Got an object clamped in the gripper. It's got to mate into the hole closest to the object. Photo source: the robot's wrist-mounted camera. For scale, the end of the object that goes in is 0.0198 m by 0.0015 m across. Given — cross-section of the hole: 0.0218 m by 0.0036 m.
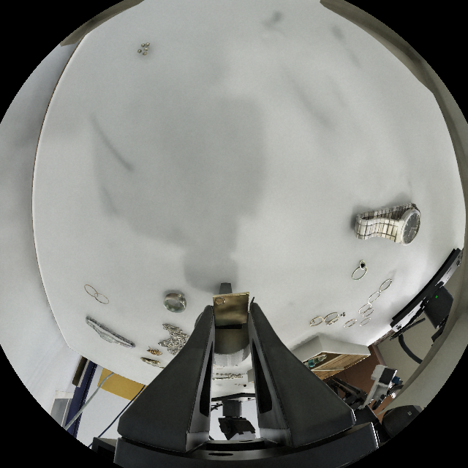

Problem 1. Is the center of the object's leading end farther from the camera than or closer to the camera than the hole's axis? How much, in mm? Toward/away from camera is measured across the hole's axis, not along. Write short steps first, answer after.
Leading end at (231, 324), hole at (225, 326)
Gap along the axis ≈ 1.6 mm
Pushed straight in, it lands at (231, 325)
Its miss has a component of 1.1 px farther from the camera
Scale that way ≈ 1.31 px/mm
Offset = 1.1 / 1.31 = 0.8 mm
Answer: 0.8 mm farther
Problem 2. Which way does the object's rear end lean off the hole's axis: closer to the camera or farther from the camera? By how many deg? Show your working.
If it were straight, the object would be seen about 32° from end-on
It's seen about 31° from end-on
Its rear end leans 32 - 31 = 1° closer to the camera, so its leading end points farther from the camera
Answer: 1° closer
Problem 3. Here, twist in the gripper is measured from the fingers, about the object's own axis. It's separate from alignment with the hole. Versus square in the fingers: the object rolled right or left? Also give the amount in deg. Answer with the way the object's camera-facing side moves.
6° right
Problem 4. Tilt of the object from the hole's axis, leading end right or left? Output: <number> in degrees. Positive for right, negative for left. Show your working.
Leading end at (231, 324)
20 mm back along its center line: (229, 305)
If it were straight, that would be at (231, 305)
The difference has a component of 2.0 px left
At about 1.85 px/mm, that's 2.0 / 1.85 = 1.1 mm
Its rear end leans asin(1.1 / 20) = 3° that way, so its leading end points right
Answer: +3
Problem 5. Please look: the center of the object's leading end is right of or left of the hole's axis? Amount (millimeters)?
4.0 mm right
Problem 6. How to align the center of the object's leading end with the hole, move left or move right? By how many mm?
4.0 mm left
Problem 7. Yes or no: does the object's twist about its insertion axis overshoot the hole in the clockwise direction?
No
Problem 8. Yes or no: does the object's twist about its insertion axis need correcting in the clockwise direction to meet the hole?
Yes
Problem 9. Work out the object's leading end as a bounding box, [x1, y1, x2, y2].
[216, 321, 246, 326]
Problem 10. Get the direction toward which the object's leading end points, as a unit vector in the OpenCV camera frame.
[0.04, 0.86, 0.50]
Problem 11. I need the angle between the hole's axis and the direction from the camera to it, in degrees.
31
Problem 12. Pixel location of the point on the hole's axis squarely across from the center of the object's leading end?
(224, 325)
